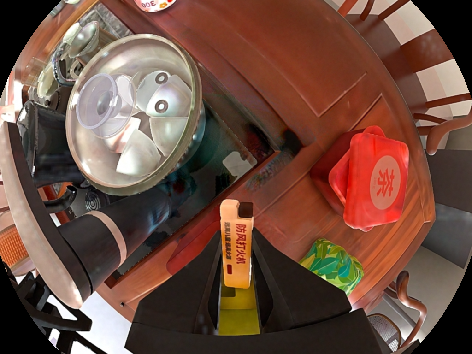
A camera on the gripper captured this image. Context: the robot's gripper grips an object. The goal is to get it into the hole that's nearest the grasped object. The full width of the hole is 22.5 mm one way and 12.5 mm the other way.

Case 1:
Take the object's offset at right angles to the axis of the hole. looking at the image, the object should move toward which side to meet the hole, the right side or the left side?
the left side
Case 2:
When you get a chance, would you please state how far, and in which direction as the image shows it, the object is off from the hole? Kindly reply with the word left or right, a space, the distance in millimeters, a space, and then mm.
right 13.1 mm
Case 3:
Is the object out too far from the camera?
Yes
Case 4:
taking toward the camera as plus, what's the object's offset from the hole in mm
-7.4 mm
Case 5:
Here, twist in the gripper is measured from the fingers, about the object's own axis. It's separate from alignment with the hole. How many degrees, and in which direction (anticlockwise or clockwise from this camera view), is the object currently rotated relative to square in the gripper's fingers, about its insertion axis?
11°, clockwise
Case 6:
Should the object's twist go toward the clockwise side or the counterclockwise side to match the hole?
counterclockwise
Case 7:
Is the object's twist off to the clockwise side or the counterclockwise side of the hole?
clockwise
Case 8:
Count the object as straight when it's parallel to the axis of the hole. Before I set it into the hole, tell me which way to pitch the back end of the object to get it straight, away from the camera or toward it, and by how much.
Away from the camera by 7°
